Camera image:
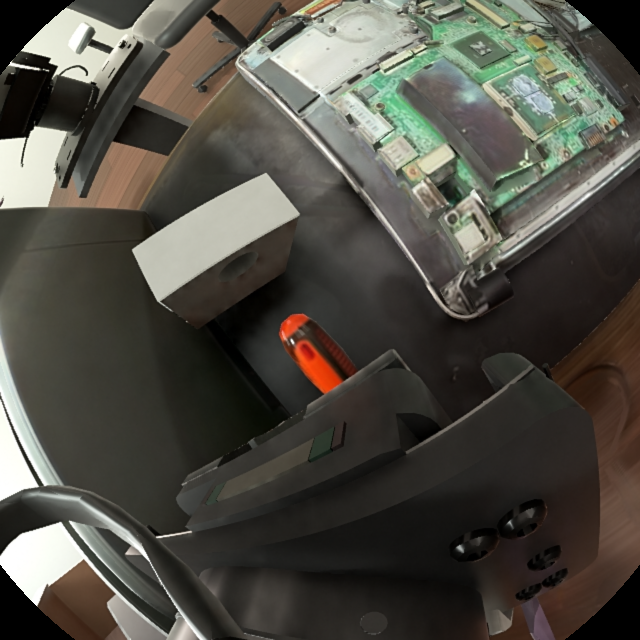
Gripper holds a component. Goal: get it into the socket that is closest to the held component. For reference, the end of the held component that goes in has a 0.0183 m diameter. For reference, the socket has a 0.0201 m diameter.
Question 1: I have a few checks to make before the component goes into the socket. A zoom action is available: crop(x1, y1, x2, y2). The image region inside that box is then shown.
crop(170, 200, 400, 430)
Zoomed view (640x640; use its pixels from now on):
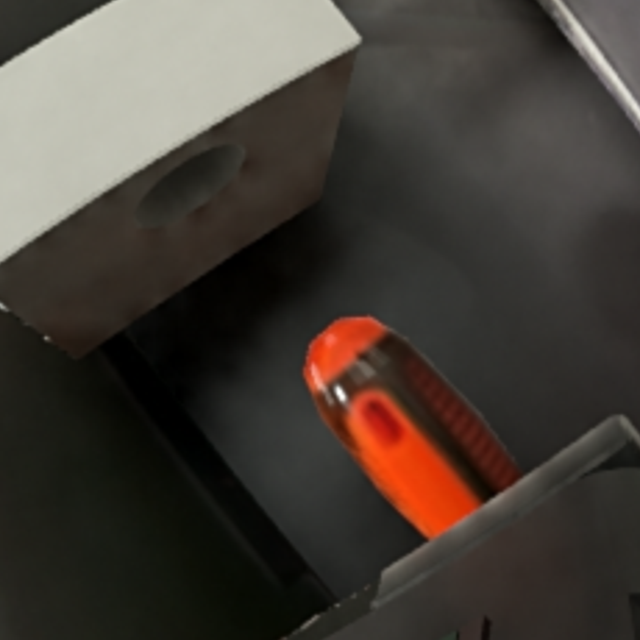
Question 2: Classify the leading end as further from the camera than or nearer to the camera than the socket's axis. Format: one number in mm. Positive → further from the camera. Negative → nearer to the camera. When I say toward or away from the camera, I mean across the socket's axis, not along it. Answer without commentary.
+4.0
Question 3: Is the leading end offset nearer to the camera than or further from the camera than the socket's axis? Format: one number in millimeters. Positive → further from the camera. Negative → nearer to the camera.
+4.0
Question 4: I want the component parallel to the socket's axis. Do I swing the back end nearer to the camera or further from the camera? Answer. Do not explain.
Nearer
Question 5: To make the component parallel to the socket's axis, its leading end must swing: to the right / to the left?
Right
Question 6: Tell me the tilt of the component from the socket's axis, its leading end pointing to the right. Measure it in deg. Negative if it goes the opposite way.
-5
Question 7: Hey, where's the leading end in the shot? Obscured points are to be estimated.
[324, 331]
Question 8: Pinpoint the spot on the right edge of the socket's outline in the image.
[245, 149]
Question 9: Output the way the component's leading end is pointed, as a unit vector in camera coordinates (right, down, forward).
[-0.65, -0.76, -0.09]
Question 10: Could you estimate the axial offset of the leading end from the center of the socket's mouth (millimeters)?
29.5 mm
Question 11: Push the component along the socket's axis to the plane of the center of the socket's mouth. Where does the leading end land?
[217, 179]
